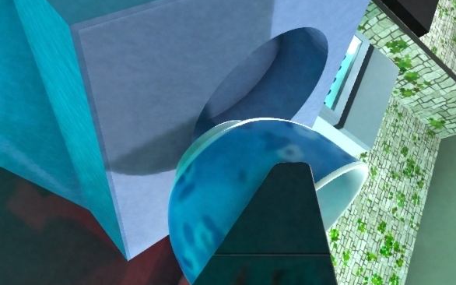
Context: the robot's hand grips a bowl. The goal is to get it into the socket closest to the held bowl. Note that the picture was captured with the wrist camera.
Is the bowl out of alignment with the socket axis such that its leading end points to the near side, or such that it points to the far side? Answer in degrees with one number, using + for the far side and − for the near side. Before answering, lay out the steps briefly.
If it were straight, the bowl would be seen about 66° from end-on
It's seen about 63° from end-on
Its rear end leans 66 - 63 = 3° to the near side, so its leading end points to the far side
So: 3

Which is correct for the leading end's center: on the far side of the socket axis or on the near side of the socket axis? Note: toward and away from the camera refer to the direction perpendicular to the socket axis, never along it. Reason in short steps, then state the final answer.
Leading end at (214, 155), socket at (264, 102)
Gap along the axis ≈ 7.6 mm
Pushed straight in, it lands at (203, 142)
Its miss has a component of 13.0 px to the near side
Scale that way ≈ 0.99 px/mm
Offset = 13.0 / 0.99 = 13.1 mm
So: Near side

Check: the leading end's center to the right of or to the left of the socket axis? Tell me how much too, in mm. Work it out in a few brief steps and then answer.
Leading end at (214, 155), socket at (264, 102)
Gap along the axis ≈ 7.6 mm
Pushed straight in, it lands at (203, 142)
Its miss has a component of 71.8 px left
Scale that way ≈ 2.27 px/mm
Offset = 71.8 / 2.27 = 31.6 mm
So: 31.6 mm left
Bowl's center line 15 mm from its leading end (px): (236, 179)
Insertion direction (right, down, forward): [-0.67, -0.69, 0.25]
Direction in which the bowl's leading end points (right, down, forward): [-0.67, -0.68, 0.31]
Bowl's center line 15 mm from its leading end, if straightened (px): (237, 180)
